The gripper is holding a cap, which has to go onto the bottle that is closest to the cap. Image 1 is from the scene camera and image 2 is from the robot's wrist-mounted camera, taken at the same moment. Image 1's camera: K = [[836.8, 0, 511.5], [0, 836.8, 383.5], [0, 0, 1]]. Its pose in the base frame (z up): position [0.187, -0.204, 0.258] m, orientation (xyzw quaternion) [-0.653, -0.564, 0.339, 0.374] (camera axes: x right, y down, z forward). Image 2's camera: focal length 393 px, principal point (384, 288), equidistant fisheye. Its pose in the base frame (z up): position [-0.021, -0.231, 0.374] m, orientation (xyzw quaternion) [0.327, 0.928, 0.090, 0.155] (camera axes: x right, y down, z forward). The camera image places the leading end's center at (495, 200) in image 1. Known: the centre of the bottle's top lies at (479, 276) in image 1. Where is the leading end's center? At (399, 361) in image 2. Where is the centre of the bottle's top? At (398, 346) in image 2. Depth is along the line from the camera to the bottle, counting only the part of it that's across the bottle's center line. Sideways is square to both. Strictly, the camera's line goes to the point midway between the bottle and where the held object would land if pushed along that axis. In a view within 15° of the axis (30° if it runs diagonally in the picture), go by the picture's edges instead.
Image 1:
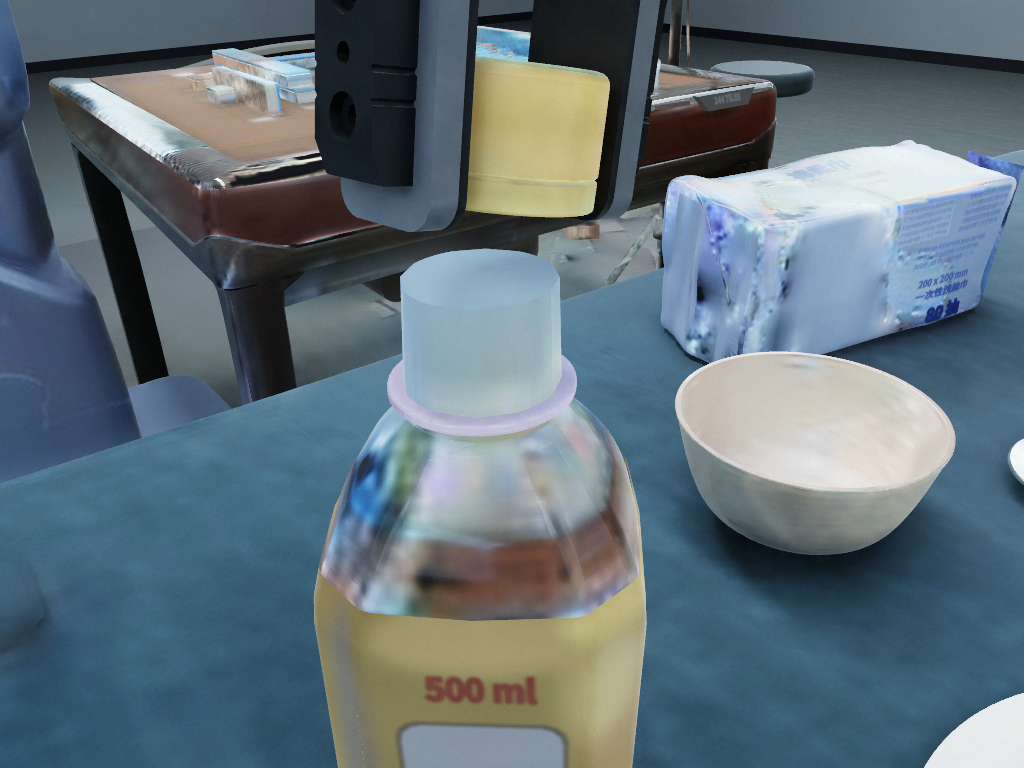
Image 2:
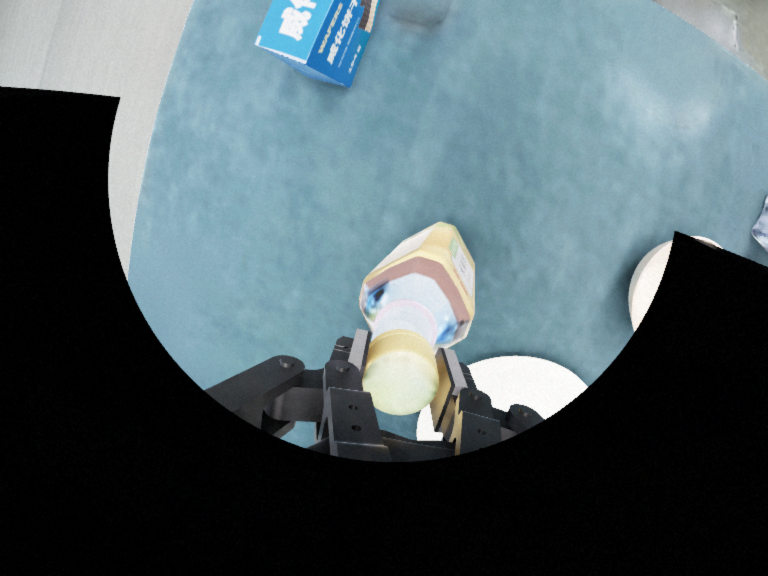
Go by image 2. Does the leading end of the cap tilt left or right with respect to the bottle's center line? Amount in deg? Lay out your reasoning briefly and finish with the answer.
Leading end at (399, 361)
20 mm back along its center line: (400, 383)
If it were straight, that would be at (389, 382)
The difference has a component of 9.9 px right
At about 2.45 px/mm, that's 9.9 / 2.45 = 4.0 mm
Its tail end leans asin(4.0 / 20) = 12° that way, so its leading end points left
Answer: 12° left
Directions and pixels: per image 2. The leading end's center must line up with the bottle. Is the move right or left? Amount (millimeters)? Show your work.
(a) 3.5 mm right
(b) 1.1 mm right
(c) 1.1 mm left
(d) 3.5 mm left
Leading end at (399, 361), bottle at (398, 346)
Gap along the axis ≈ 12.5 mm
Pushed straight on, it lands at (404, 349)
Its miss has a component of 7.3 px right
Scale that way ≈ 2.08 px/mm
Offset = 7.3 / 2.08 = 3.5 mm
Answer: d
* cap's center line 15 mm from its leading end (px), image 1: (504, 103)
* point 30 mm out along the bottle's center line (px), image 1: (471, 90)
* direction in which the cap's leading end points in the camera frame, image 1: [-0.10, 0.94, 0.33]
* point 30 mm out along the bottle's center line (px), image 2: (383, 375)
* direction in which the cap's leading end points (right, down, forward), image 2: [0.02, -0.29, 0.96]
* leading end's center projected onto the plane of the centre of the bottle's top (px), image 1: (497, 272)
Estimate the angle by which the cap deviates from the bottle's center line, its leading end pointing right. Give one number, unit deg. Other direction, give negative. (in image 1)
-8
